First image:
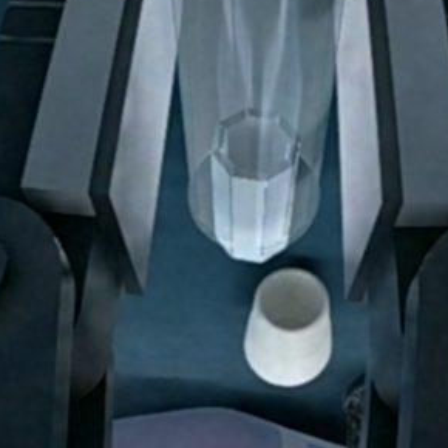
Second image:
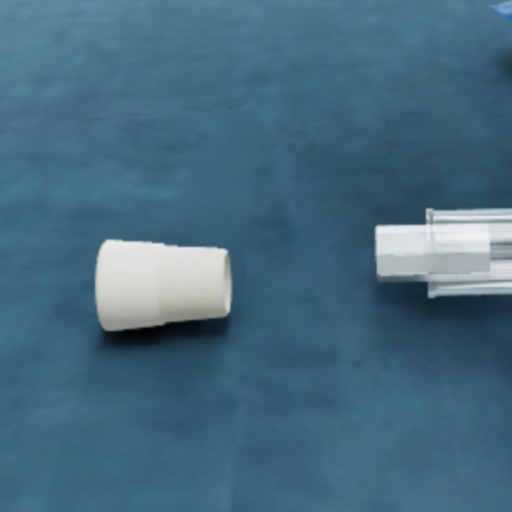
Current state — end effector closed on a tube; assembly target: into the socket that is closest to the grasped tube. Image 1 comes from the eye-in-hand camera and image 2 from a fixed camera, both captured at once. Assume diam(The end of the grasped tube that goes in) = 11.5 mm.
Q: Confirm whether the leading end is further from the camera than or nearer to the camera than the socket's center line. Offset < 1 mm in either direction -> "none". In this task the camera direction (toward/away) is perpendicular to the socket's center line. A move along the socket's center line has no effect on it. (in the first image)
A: nearer
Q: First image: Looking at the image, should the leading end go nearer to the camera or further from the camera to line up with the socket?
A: further
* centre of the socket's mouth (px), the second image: [227, 282]
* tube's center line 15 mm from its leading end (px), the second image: [445, 252]
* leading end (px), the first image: [253, 228]
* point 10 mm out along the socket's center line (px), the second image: [273, 281]
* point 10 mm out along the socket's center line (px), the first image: [293, 278]
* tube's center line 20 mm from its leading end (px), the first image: [254, 161]
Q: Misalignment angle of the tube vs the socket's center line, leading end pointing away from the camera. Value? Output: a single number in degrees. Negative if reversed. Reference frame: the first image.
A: 1
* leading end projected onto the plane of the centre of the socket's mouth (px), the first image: [254, 307]
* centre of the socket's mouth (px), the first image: [291, 299]
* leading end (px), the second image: [377, 254]
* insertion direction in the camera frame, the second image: [-1.00, 0.03, 0.05]
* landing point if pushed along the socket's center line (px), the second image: [229, 258]
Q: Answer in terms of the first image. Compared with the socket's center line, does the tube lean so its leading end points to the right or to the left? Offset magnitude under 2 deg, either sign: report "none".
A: none
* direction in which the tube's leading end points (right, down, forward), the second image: [-1.00, 0.03, 0.08]
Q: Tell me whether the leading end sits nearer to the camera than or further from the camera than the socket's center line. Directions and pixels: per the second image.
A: further
